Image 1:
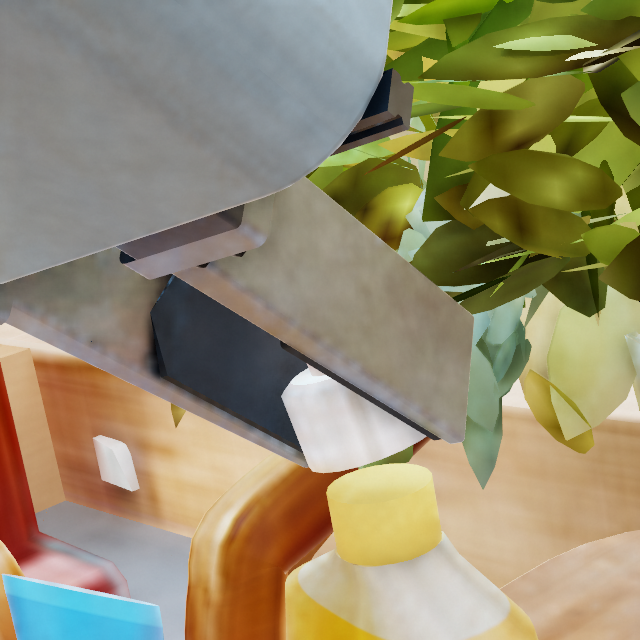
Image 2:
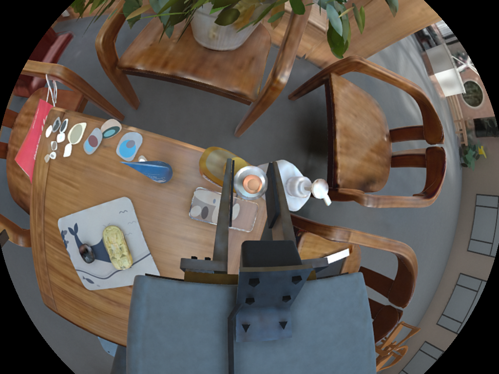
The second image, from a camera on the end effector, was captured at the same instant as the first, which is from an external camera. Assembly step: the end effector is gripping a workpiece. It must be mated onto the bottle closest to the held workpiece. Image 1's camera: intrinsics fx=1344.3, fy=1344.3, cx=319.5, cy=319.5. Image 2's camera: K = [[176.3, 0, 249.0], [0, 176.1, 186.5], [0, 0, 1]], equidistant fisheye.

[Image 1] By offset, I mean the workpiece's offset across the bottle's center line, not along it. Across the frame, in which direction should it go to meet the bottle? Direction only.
left

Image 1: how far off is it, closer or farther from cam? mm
closer, 16.5 mm

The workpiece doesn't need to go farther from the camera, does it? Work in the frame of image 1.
Yes, it does.

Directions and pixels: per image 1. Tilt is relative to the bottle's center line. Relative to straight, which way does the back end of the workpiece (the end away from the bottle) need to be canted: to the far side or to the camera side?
Camera side

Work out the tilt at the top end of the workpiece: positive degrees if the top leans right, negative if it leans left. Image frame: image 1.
-11°
